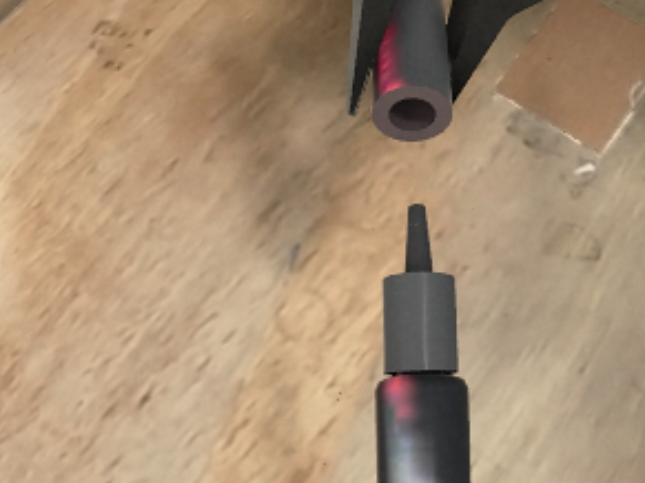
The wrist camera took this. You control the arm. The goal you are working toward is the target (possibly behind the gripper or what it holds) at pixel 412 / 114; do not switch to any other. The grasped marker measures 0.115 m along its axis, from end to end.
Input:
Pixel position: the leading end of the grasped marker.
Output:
(416, 205)

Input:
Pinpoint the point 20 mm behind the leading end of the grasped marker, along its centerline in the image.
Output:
(420, 326)

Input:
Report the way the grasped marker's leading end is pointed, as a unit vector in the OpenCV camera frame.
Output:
[-0.02, -0.95, 0.30]

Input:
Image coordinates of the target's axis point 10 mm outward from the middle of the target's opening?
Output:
(413, 155)

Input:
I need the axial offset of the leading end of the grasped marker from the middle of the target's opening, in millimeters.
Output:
23.6

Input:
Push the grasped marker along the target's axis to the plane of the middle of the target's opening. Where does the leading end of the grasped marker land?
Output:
(413, 103)

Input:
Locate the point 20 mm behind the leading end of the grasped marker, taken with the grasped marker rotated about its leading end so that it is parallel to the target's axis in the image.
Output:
(419, 313)

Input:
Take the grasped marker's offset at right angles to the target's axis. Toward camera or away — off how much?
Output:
3.1 mm toward the camera.

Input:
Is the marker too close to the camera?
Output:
Yes.

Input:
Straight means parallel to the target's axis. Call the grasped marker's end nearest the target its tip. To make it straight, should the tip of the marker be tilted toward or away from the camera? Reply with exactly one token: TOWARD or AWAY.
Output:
AWAY

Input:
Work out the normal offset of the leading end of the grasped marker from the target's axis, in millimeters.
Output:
3.1
